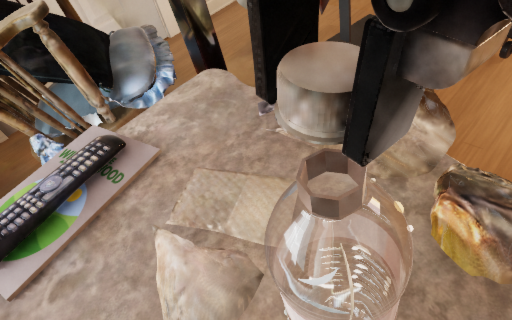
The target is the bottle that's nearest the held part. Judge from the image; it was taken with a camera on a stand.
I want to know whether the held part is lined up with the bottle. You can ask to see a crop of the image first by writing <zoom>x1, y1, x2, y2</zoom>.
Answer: <zoom>230, 30, 430, 230</zoom>
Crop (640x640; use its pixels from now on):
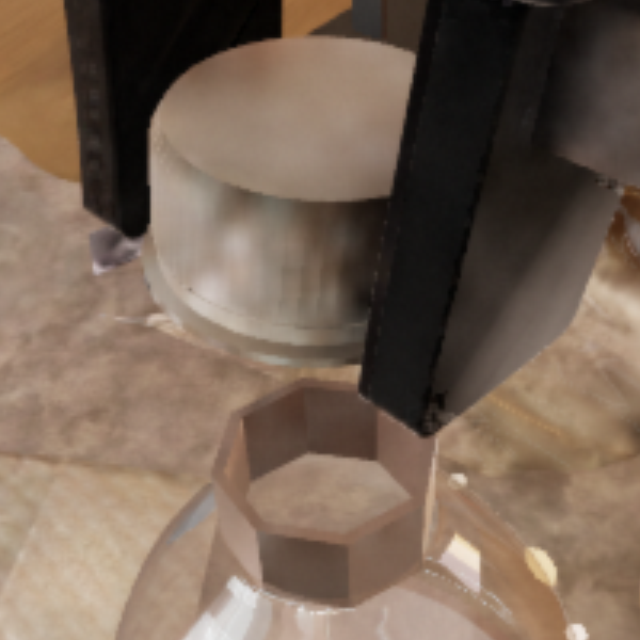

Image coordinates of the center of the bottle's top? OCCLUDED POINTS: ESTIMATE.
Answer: (322, 455)

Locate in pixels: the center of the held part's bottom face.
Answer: (304, 259)

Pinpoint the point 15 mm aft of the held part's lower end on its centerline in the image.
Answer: (318, 116)

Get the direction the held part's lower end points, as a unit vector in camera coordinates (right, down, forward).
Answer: [0.06, 0.70, 0.71]

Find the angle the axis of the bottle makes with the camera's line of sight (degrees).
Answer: 40.8 degrees

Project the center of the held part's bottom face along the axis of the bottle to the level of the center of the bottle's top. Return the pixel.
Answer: (316, 436)

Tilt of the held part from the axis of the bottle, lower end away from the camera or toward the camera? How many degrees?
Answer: toward, 1.6 degrees

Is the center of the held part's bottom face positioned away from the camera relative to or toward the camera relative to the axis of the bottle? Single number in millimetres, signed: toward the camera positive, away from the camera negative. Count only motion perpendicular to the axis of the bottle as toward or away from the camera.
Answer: -2.8

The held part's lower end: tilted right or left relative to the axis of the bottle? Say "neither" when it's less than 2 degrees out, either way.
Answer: left

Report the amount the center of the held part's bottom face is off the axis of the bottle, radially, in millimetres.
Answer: 2.8 mm
